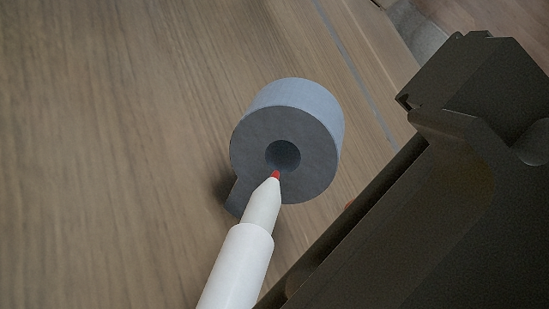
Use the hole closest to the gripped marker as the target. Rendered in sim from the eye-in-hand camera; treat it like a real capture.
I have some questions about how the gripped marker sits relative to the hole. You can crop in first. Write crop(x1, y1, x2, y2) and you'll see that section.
crop(210, 130, 350, 270)
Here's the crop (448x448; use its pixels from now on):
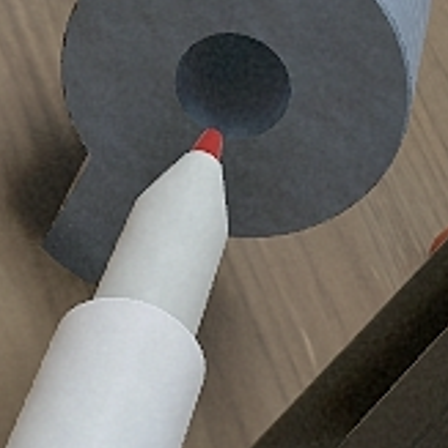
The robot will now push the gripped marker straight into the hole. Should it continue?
No. Tilt the gripped marker's tail end 11 deg toward the viewer, pivoting on its leading end. Then slide it straight in.
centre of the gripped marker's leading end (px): (214, 132)
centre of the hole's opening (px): (232, 86)
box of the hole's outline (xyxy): [174, 32, 291, 138]
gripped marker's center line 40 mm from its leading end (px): (126, 365)
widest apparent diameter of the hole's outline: 118 px
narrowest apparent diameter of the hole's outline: 104 px
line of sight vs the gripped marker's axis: 39 deg
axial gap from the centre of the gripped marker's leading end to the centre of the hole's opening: 12.2 mm
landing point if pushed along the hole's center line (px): (231, 88)
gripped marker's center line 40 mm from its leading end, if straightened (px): (143, 311)
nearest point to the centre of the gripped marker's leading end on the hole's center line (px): (215, 130)
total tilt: 11 deg
